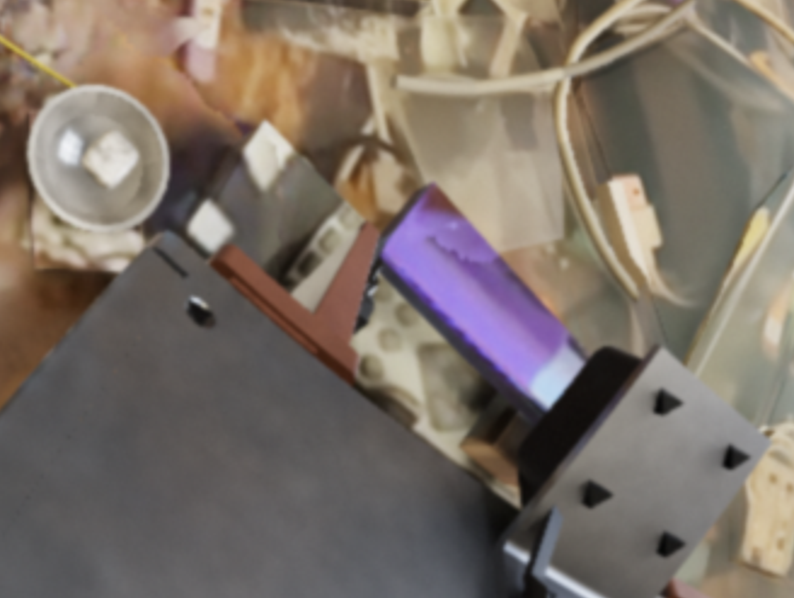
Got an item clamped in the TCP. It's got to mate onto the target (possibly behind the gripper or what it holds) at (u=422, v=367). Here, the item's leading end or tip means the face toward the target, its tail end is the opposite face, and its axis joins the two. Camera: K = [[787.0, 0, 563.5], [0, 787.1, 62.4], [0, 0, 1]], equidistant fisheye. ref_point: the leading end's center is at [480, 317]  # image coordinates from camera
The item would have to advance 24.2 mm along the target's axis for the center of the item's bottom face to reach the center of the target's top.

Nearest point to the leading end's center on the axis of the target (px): [475, 359]
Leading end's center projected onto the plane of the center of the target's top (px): [426, 329]
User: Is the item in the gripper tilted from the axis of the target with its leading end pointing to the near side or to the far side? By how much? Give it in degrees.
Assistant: 5° to the far side
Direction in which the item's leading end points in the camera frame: [-0.62, 0.37, 0.69]
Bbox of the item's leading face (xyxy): [360, 192, 584, 434]
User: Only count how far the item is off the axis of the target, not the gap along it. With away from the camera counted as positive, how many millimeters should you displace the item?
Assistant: -4 mm
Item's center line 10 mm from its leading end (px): [502, 312]
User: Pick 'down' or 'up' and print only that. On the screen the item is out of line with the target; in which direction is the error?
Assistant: up
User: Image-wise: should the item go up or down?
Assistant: Down
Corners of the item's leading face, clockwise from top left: [415, 192], [584, 369], [544, 434], [360, 252]
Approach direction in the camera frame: [-0.68, 0.37, 0.63]
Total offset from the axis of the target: 11 mm
